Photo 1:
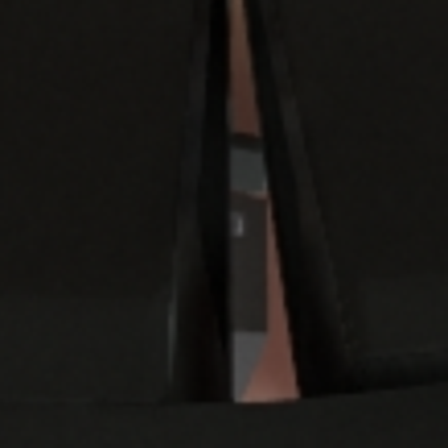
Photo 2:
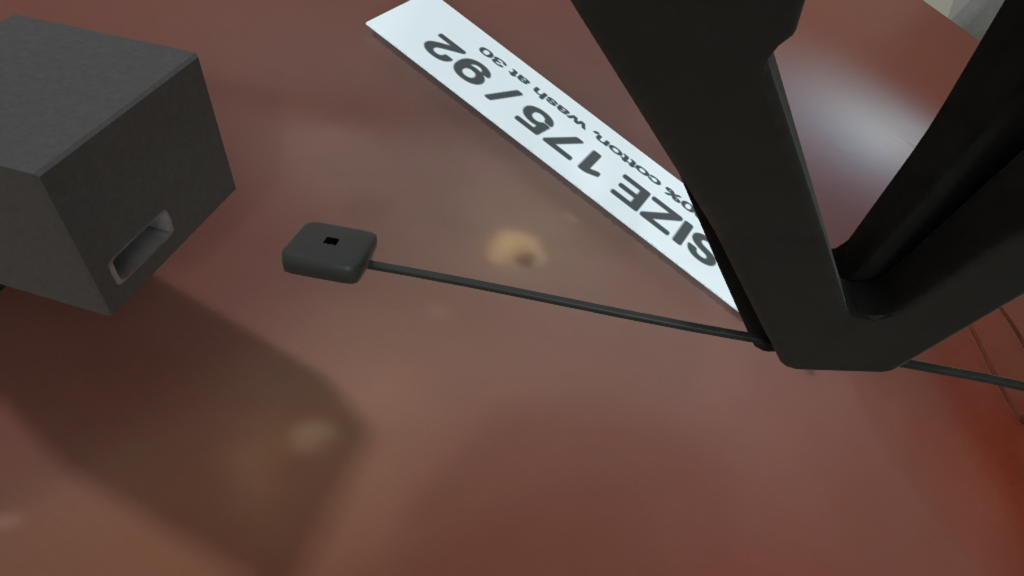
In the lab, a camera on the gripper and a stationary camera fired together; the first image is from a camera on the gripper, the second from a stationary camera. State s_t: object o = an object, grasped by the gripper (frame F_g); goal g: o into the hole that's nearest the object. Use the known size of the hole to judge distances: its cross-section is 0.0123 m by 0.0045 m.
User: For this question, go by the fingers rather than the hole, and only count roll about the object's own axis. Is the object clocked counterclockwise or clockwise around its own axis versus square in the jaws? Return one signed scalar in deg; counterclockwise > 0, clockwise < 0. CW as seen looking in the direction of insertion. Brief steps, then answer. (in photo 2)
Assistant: Across its leading end, its midline runs from (292, 233) to (292, 254)
Square in the fingers, that would run from (290, 235) to (294, 252)
So it's rolled about 18° clockwise
=> -18
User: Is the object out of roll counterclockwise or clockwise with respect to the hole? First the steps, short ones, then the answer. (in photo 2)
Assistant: Across its leading end, its midline runs from (292, 233) to (292, 254)
Matched to the hole, that would run from (291, 235) to (294, 252)
So it's rolled about 15° clockwise
=> clockwise
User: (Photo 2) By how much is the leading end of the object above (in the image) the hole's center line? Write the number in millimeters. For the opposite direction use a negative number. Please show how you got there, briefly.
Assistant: Leading end at (292, 244), hole at (142, 246)
Gap along the axis ≈ 28.4 mm
Pushed straight in, it lands at (119, 199)
Its miss has a component of 39.6 px toward the top of the picture
Scale that way ≈ 6.58 px/mm
Offset = 39.6 / 6.58 = 6.0 mm
=> 6.0
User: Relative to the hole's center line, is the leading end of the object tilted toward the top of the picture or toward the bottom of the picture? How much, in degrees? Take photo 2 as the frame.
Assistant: 4° down
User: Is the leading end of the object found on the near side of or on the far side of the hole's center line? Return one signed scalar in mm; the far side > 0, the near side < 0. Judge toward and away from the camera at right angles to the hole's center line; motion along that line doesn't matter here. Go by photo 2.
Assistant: -7.6
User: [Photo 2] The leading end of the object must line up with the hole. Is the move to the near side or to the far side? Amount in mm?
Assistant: 7.6 mm to the far side
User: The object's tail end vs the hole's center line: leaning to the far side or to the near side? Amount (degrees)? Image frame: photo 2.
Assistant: 7° to the far side
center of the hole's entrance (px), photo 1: (204, 221)
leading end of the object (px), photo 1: (229, 182)
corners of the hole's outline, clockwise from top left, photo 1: (166, 206), (242, 213), (242, 235), (165, 228)
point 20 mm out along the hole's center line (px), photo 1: (220, 158)
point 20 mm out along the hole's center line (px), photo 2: (255, 277)
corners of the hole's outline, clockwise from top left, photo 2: (111, 261), (163, 211), (171, 233), (121, 282)
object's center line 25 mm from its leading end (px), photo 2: (467, 278)
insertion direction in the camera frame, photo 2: [-0.95, -0.24, 0.18]
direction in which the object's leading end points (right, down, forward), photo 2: [-0.98, -0.19, 0.05]
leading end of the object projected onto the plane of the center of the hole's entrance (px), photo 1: (205, 270)
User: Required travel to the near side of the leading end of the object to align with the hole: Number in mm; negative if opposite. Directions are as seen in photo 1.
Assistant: -9.5
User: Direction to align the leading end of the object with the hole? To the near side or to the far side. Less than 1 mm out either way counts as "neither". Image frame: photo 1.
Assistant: far side
